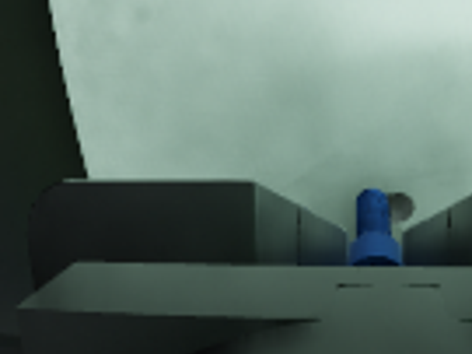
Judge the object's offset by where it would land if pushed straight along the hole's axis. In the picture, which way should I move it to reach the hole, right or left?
right

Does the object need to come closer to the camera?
No.
